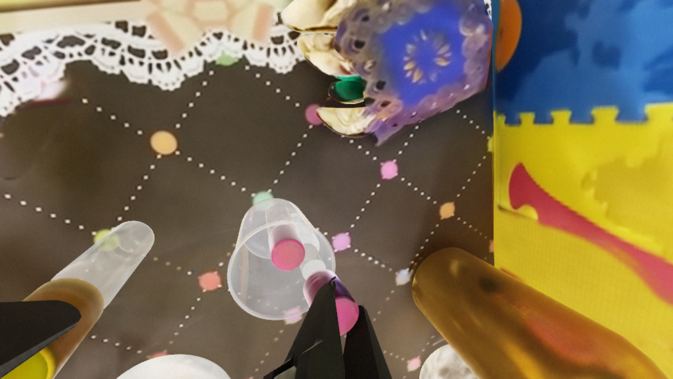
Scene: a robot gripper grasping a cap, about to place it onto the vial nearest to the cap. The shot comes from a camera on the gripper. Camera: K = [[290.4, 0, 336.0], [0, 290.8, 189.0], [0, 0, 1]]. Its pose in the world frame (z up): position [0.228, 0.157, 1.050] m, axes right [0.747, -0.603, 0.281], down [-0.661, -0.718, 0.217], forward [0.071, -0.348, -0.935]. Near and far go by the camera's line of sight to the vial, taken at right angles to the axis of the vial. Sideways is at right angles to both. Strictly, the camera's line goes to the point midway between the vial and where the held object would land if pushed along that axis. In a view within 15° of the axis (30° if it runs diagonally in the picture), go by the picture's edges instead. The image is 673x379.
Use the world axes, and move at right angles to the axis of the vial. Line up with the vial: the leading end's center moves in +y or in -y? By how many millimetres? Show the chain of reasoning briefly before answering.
Move right ≈ -0.1 mm, along [0.95, -0.32, 0.00]
Move away from the camera ≈ 2.1 mm, along [-0.32, -0.95, 0.00]
y: -0.1 × -0.32 + 2.1 × -0.95 = -2.0 mm
Answer: 2.0 mm -y
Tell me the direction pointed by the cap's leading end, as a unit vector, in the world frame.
[-0.07, -0.01, -1.00]
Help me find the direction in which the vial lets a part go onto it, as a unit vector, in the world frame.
[0.00, 0.00, -1.00]
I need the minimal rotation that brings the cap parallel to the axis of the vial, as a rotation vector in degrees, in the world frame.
[0, -4, 0]
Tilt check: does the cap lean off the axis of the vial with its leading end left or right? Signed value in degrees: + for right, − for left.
-4
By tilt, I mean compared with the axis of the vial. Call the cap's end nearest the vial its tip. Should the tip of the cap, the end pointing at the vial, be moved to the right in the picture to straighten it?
Yes
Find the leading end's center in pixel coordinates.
(321,287)
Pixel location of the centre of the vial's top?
(314,270)
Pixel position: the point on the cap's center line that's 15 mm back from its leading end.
(332,304)
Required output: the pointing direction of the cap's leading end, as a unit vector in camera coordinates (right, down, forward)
[-0.33, -0.16, 0.93]
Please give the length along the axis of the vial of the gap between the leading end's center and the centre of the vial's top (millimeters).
18.8
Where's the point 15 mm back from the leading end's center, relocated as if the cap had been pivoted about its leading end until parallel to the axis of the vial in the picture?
(330,306)
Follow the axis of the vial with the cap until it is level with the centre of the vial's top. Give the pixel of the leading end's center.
(312,267)
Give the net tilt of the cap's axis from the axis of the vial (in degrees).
4
